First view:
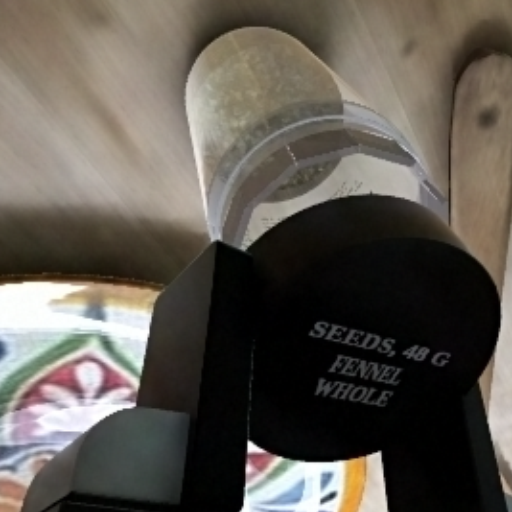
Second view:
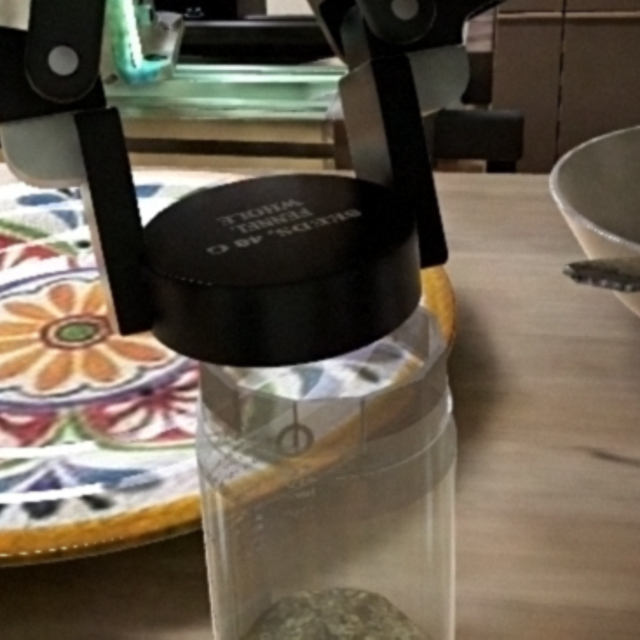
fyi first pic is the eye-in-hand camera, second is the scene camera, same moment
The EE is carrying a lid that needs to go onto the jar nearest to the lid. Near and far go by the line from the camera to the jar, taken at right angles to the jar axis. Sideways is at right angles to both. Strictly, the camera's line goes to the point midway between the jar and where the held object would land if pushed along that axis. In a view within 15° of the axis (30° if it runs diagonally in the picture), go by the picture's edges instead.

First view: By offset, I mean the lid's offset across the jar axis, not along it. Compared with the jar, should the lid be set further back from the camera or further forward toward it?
Further forward

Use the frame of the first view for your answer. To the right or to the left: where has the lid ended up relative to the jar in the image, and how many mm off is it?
To the left, 4.7 mm

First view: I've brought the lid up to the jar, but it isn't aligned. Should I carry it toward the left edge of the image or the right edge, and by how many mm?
The right edge, 4.7 mm

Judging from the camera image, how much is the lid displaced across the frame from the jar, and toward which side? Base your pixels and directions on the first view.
4.7 mm toward the left

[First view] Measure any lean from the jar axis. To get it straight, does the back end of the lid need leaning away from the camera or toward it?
Toward the camera

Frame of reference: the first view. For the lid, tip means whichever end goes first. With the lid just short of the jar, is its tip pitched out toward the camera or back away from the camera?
Out toward the camera

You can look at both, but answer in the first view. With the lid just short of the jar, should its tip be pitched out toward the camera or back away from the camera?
Back away from the camera
